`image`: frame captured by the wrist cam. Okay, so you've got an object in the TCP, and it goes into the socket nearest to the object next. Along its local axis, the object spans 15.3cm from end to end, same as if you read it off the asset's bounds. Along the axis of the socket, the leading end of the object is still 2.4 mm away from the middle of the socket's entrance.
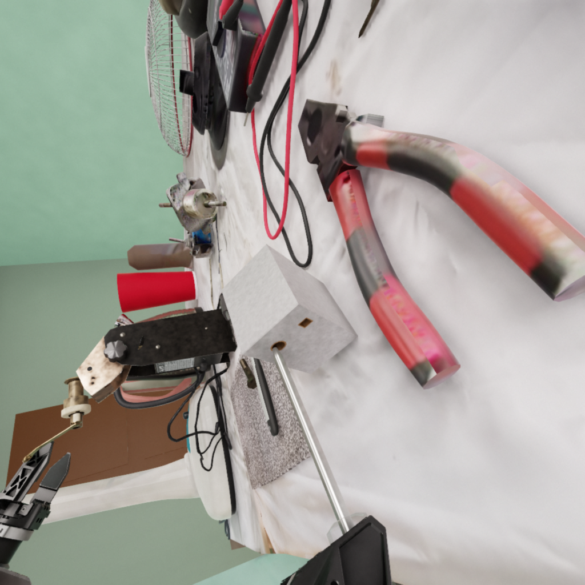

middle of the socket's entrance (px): (278, 346)
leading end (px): (274, 348)
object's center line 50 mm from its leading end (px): (314, 446)
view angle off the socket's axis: 58°
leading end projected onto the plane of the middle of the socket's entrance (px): (273, 345)
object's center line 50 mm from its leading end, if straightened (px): (315, 447)

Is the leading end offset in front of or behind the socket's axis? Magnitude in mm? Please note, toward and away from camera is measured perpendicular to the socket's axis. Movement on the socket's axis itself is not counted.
in front, 3 mm

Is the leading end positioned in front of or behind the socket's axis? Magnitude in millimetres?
in front, 3 mm

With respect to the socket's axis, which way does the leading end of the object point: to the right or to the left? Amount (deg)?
0°

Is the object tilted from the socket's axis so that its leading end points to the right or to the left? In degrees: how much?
0°

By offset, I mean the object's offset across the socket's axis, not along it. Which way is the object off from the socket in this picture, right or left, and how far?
Left, 2 mm

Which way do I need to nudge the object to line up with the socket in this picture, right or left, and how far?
Right, 2 mm
